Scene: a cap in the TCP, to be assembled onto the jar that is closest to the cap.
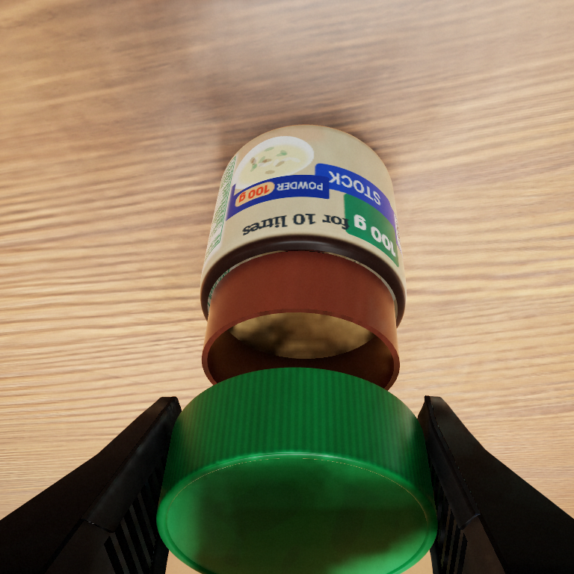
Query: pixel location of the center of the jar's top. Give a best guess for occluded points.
[300, 369]
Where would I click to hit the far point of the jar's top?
[298, 416]
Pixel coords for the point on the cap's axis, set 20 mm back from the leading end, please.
[296, 523]
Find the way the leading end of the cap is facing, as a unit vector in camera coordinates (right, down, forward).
[0.03, -0.63, 0.77]
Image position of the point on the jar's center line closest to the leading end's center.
[297, 452]
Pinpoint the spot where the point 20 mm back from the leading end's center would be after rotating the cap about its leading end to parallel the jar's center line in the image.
[294, 529]
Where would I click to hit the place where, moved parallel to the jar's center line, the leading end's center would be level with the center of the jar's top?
[300, 369]
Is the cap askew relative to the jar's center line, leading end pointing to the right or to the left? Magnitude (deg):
left, 0.9°
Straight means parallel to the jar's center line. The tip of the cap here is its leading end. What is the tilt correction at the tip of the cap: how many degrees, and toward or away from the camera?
10.4° toward the camera
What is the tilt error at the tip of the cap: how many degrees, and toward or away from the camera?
10.4° away from the camera
